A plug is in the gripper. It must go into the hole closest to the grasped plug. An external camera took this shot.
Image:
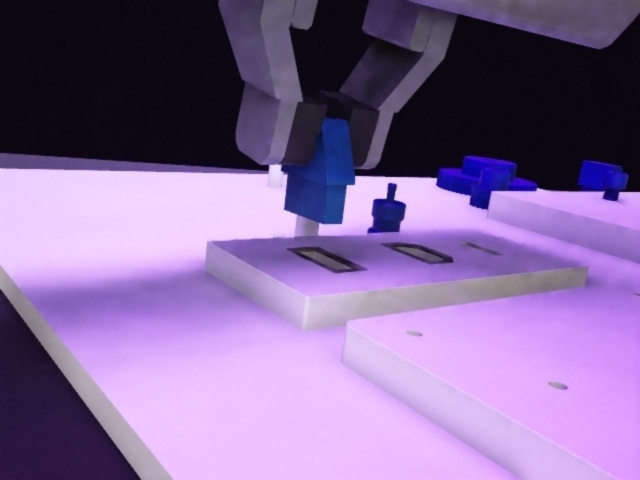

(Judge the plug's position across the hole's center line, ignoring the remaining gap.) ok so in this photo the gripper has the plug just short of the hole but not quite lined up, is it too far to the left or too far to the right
too far to the left

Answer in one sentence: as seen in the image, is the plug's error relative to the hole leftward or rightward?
Its error is leftward.

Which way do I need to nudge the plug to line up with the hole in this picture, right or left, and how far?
Right, 5.1 mm
